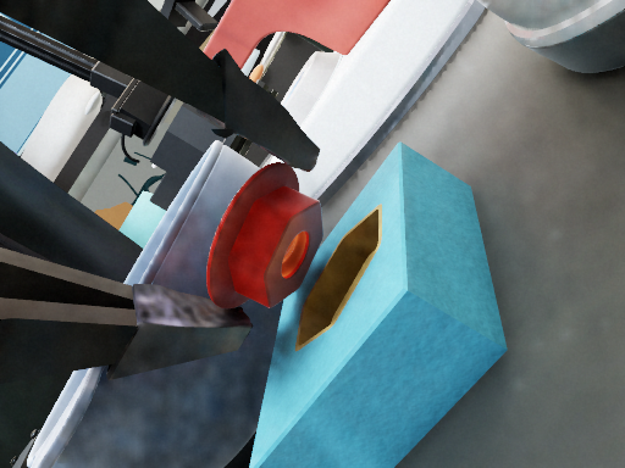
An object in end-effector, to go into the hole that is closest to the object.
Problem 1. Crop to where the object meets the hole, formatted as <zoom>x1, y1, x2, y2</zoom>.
<zoom>230, 170, 450, 390</zoom>
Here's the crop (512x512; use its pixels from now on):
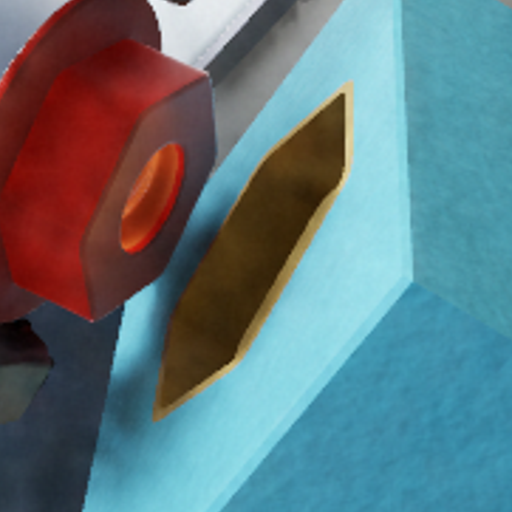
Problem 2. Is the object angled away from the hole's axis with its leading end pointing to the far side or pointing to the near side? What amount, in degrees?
32° to the near side
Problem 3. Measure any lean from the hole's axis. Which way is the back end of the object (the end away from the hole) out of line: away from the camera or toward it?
Away from the camera
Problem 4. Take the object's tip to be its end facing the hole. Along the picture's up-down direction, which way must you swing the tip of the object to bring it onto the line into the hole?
Downward
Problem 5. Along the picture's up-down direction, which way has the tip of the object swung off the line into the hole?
Upward
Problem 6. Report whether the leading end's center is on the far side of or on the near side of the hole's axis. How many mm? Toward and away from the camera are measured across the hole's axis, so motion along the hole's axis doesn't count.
14.1 mm to the far side
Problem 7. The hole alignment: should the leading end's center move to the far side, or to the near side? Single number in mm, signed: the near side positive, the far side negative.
14.1
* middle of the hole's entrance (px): (252, 250)
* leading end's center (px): (154, 199)
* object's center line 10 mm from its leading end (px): (70, 160)
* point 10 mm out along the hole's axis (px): (160, 195)
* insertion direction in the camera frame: [0.84, 0.50, 0.19]
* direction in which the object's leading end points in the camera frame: [0.85, 0.38, -0.36]
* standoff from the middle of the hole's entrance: 7.7 mm
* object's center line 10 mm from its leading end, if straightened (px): (68, 148)
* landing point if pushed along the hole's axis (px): (219, 237)
